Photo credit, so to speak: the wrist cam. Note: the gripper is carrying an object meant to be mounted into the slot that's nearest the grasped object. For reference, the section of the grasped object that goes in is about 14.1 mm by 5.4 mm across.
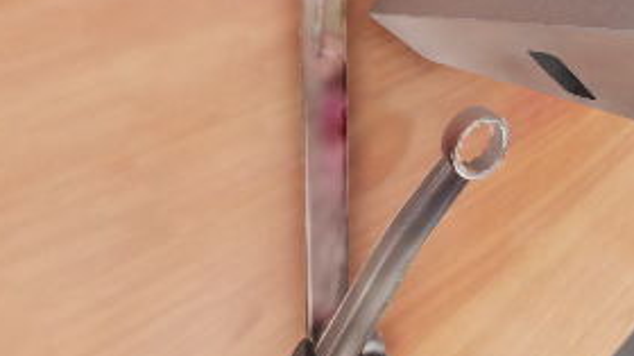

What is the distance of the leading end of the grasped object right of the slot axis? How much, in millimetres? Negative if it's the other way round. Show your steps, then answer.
Leading end at (494, 112), slot at (562, 76)
Gap along the axis ≈ 11.5 mm
Pushed straight in, it lands at (521, 64)
Its miss has a component of 40.8 px left
Scale that way ≈ 5.18 px/mm
Offset = 40.8 / 5.18 = 7.9 mm
Answer: -7.9
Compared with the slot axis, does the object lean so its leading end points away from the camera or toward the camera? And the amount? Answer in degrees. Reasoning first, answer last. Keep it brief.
Leading end at (494, 112)
30 mm back along its center line: (415, 249)
If it were straight, that would be at (412, 255)
The difference has a component of 5.6 px away from the camera
At about 1.74 px/mm, that's 5.6 / 1.74 = 3.2 mm
Its rear end leans asin(3.2 / 30) = 6° that way, so its leading end points toward the camera
Answer: Toward, 6 degrees
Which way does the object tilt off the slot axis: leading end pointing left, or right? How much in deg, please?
Right, 1 degree
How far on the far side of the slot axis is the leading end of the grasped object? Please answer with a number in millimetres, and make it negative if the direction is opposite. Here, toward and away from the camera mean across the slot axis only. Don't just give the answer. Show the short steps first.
Leading end at (494, 112), slot at (562, 76)
Gap along the axis ≈ 11.5 mm
Pushed straight in, it lands at (521, 64)
Its miss has a component of 8.8 px away from the camera
Scale that way ≈ 1.5 px/mm
Offset = 8.8 / 1.5 = 5.9 mm
Answer: 5.9
